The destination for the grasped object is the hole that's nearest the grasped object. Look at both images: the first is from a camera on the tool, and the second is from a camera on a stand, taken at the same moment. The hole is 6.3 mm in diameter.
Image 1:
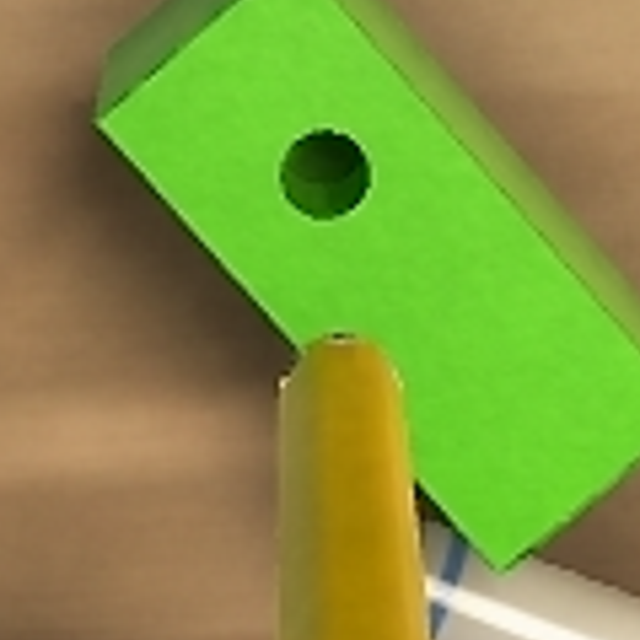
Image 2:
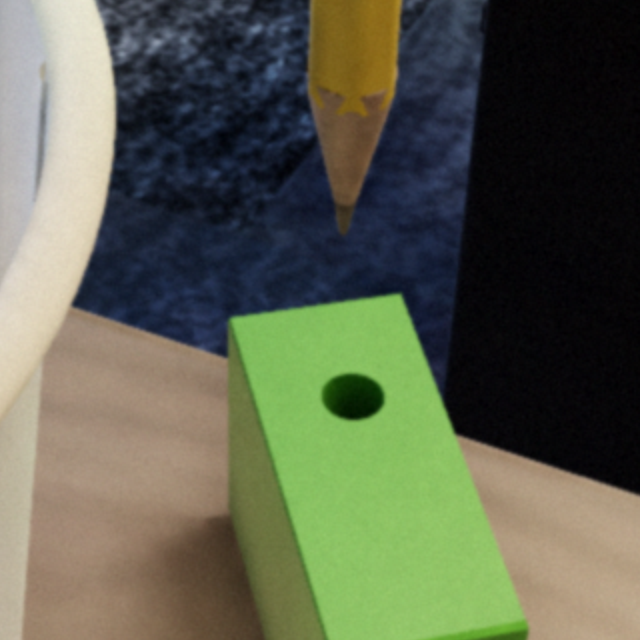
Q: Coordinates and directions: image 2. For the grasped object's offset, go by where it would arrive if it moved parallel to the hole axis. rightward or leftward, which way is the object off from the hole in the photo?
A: leftward
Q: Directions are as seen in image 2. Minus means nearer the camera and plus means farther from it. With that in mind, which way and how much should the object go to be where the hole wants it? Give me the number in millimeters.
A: +5 mm
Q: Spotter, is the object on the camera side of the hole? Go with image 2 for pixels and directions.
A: Yes
